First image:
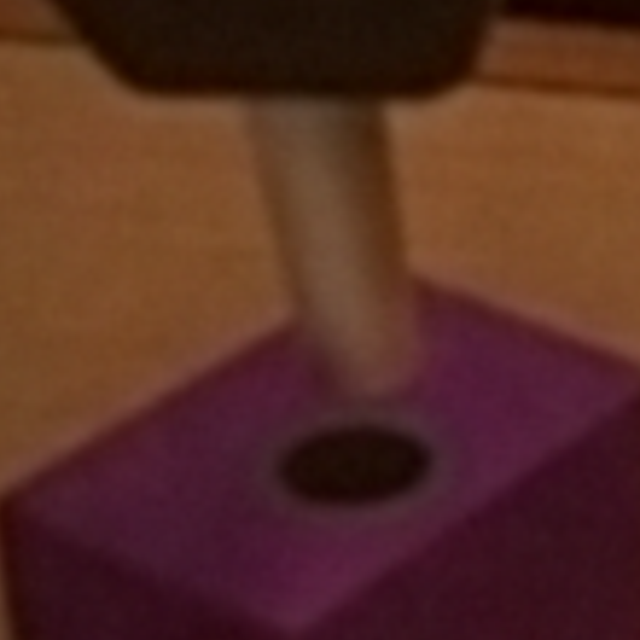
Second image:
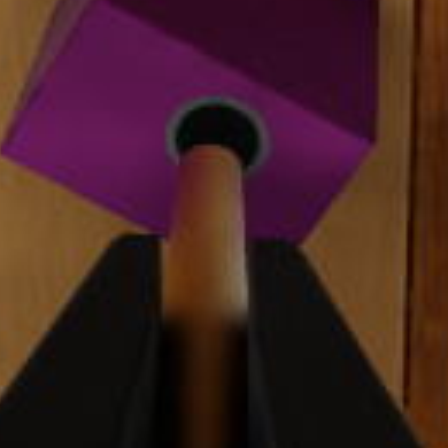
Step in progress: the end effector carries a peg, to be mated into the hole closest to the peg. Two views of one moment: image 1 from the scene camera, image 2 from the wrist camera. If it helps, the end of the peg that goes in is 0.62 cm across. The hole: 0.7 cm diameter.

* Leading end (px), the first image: [364, 362]
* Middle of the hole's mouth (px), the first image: [354, 465]
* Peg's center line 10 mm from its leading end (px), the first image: [326, 172]
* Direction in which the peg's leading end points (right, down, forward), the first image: [0.03, 0.80, 0.60]
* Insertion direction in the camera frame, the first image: [-0.05, 0.84, 0.54]
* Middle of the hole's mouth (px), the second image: [217, 140]
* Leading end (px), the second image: [209, 170]
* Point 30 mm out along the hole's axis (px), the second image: [175, 387]
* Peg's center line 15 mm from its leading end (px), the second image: [204, 302]
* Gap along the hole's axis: 5 mm
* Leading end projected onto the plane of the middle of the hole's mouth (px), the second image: [216, 132]
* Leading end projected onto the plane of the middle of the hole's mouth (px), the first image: [371, 465]
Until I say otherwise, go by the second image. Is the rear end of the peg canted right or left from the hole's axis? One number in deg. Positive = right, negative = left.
5
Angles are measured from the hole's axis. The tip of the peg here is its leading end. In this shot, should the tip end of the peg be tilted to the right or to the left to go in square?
It should be tilted to the right.
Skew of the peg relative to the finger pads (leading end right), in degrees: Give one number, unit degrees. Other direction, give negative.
0
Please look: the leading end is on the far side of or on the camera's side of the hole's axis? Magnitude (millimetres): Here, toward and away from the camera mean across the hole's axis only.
Camera's side, 1 mm
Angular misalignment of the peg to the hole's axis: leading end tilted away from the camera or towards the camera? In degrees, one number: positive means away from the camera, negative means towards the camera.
-4
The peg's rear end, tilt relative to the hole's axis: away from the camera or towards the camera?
Away
